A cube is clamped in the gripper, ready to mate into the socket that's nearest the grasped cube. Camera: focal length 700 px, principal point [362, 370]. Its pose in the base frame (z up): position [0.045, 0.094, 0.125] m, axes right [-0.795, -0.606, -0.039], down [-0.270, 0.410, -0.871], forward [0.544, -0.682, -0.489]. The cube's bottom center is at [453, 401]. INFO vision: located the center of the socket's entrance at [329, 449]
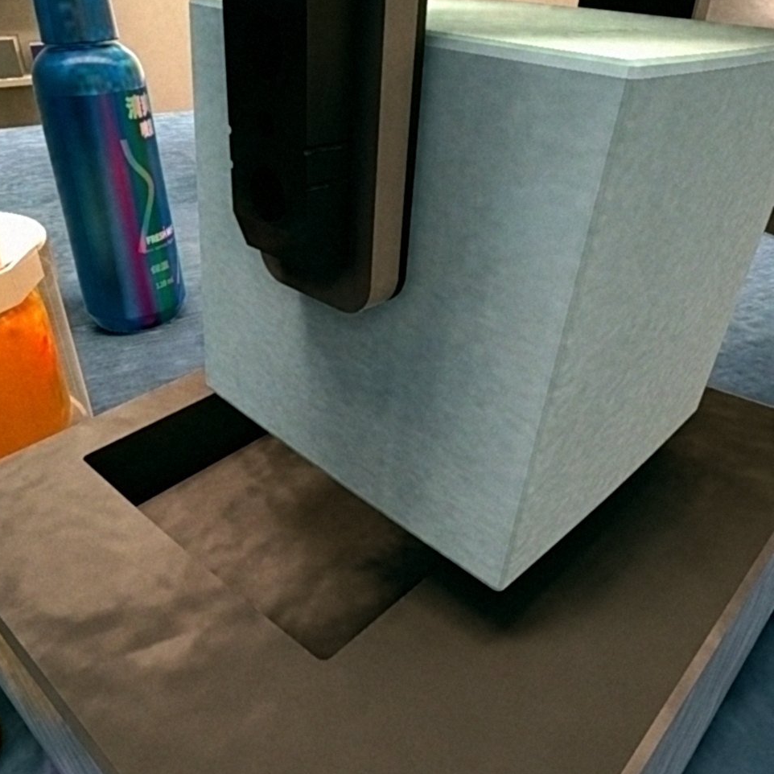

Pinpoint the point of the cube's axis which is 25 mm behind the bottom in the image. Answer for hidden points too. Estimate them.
[471, 287]
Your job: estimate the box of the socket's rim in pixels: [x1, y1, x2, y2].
[76, 335, 583, 666]
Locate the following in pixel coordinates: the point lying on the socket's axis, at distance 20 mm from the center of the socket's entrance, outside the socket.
[323, 367]
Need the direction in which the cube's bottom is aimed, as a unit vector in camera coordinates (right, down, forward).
[-0.06, 0.86, 0.51]
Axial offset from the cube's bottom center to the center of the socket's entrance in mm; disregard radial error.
12.8 mm
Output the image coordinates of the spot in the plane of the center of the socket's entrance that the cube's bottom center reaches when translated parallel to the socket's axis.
[451, 453]
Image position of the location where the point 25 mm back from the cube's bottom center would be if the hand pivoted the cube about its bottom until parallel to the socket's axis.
[456, 286]
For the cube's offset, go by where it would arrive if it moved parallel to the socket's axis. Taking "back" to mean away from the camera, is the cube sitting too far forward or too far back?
too far forward
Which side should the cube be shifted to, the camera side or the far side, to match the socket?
The far side, 2.6 mm.
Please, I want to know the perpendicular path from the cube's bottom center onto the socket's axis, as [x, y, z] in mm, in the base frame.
[22.5, 13.2, 0.0]
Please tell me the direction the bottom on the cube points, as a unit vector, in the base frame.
[0.09, 0.04, -0.99]
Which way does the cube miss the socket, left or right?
right
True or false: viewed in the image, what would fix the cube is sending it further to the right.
False
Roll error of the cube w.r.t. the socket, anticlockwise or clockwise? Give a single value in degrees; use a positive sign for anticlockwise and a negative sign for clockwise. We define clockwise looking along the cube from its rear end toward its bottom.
-1
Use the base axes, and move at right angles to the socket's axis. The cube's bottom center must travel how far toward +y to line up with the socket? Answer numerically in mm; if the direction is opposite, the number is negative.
13.2
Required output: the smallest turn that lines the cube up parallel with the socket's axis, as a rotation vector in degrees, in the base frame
[-3, 5, 0]
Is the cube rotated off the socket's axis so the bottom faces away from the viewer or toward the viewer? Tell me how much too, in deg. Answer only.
1° away
